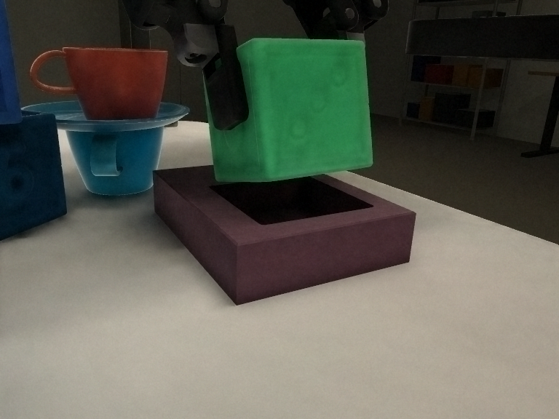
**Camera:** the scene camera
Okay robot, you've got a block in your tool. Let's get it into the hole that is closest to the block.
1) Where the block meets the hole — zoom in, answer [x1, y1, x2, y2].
[70, 0, 400, 330]
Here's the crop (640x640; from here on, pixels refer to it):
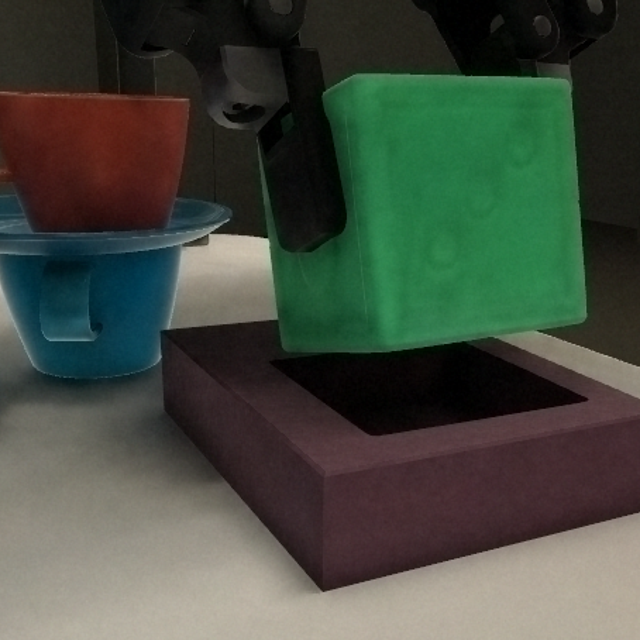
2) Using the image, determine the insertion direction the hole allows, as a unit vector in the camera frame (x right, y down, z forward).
[-0.04, 0.94, 0.33]
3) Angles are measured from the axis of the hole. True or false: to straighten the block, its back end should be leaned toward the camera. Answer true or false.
true
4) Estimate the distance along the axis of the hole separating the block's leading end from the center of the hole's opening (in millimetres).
10.2
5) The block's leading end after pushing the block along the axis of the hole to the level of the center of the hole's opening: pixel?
(425, 379)
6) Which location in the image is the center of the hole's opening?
(422, 379)
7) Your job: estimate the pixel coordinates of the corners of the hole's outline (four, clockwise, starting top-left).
(265, 360), (458, 338), (594, 400), (371, 437)
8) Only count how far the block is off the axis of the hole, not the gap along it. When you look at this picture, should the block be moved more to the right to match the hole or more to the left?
left
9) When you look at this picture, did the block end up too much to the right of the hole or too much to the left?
right
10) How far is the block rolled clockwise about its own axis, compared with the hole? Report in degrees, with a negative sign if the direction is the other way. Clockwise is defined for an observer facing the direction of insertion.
-1
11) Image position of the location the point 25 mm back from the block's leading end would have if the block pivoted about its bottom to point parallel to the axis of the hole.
(432, 231)
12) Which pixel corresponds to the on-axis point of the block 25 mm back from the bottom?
(416, 231)
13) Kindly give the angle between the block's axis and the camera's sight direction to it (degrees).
87
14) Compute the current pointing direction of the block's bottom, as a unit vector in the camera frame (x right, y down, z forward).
[0.11, 0.99, 0.13]
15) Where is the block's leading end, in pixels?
(427, 338)
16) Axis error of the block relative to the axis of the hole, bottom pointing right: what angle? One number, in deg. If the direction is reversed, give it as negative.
9
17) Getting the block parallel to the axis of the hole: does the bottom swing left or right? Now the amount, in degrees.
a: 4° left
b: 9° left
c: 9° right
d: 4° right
b
